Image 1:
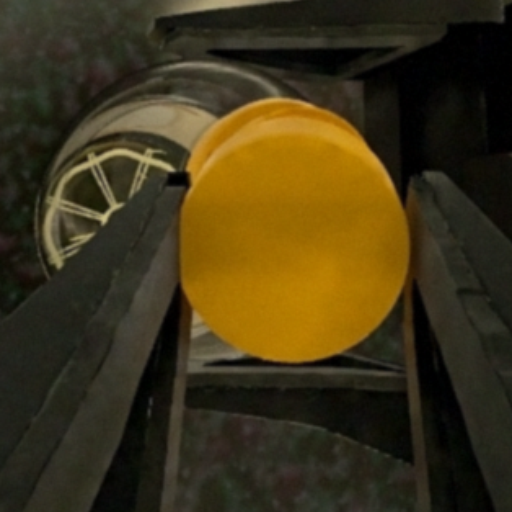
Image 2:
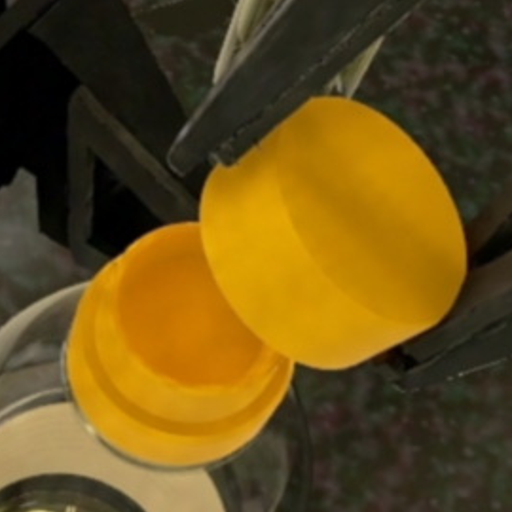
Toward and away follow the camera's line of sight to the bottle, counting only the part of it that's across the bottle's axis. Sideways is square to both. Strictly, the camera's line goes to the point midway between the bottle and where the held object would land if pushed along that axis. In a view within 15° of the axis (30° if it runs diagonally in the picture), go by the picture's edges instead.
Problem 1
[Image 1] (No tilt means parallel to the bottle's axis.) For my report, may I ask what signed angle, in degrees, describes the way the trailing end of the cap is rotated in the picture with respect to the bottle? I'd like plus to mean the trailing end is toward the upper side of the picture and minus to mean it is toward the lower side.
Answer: -13.4°
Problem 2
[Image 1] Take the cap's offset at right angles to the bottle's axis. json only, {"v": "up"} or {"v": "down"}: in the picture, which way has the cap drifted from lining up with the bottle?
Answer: {"v": "down"}
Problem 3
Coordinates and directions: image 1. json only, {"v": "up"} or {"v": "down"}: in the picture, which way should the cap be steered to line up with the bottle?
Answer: {"v": "up"}
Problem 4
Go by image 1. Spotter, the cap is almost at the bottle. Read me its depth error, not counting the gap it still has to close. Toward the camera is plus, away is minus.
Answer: +7 mm
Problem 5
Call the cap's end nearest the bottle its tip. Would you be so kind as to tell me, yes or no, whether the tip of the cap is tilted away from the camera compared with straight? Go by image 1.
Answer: Yes
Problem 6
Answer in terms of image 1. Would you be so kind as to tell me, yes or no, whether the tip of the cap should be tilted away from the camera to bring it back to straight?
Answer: No
